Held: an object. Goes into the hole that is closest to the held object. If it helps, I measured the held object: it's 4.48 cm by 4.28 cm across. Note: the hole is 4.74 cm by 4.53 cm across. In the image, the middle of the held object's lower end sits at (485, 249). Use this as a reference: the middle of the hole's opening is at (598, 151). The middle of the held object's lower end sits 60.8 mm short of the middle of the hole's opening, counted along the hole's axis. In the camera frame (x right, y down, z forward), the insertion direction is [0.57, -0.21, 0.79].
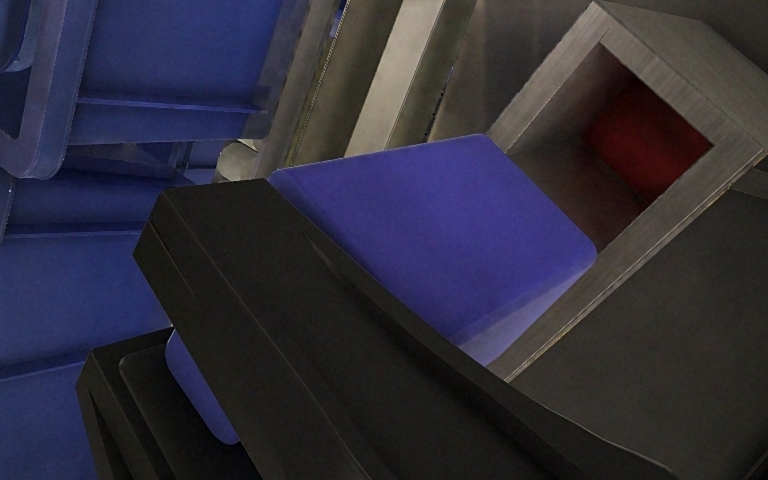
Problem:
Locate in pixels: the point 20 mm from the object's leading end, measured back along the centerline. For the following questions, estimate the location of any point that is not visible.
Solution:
(441, 268)
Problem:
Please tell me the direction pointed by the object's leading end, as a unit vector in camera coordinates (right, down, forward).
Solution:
[0.61, -0.21, 0.76]
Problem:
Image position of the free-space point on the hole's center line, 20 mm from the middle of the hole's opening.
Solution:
(576, 158)
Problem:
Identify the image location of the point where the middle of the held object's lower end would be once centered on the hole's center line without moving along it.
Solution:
(515, 178)
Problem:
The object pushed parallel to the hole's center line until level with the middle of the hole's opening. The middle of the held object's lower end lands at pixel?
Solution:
(571, 208)
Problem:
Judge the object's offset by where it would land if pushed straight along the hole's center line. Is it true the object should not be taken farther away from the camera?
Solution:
Yes
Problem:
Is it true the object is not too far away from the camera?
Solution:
No
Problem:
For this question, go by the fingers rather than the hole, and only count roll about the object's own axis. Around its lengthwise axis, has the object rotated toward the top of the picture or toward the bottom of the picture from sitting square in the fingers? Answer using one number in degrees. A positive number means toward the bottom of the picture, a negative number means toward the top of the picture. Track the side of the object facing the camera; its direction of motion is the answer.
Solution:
-1
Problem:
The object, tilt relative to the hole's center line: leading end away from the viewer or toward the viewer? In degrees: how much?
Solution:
3° toward
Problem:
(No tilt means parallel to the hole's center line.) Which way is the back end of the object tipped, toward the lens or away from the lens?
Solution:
Away from the lens
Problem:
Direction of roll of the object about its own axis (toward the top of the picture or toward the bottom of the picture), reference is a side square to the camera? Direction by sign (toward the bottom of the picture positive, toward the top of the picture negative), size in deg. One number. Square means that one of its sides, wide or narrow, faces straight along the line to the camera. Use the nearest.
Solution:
-22
